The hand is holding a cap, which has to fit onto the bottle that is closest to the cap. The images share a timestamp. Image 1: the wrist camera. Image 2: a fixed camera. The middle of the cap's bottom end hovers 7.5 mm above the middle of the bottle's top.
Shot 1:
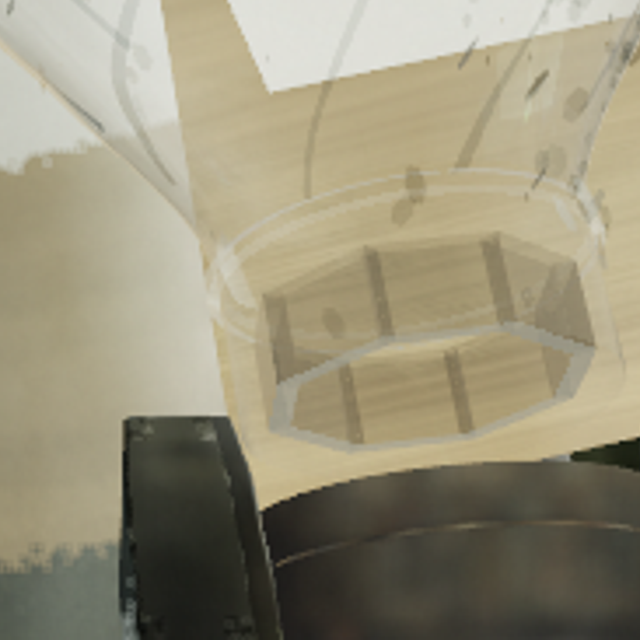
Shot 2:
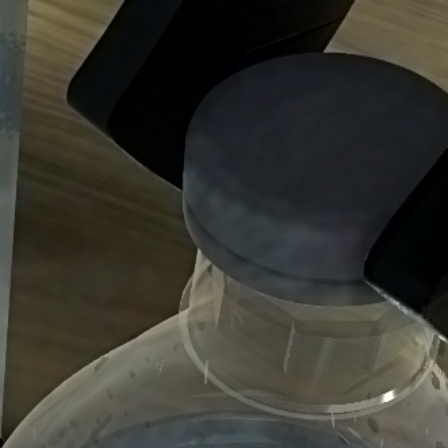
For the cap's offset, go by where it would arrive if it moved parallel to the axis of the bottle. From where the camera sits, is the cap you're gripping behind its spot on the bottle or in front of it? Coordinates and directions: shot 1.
Behind
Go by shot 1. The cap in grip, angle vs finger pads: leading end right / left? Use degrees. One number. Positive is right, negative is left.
-1
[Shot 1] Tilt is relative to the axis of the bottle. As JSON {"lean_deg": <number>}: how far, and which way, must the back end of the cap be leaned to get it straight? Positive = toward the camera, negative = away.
{"lean_deg": 5}
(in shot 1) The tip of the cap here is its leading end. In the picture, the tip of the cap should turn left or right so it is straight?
left
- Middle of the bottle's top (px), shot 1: [429, 391]
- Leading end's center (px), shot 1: [453, 514]
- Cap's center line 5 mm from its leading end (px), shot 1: [464, 597]
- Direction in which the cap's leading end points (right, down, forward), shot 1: [-0.06, -0.90, 0.43]
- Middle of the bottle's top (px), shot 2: [327, 258]
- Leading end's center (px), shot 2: [332, 208]
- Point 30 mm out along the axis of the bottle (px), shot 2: [387, 1]
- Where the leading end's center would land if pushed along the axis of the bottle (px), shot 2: [319, 267]
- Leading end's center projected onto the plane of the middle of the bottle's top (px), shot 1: [430, 400]
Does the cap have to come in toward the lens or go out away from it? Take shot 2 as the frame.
out
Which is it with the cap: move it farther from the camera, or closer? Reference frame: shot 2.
Move it farther from the camera, 1 mm.
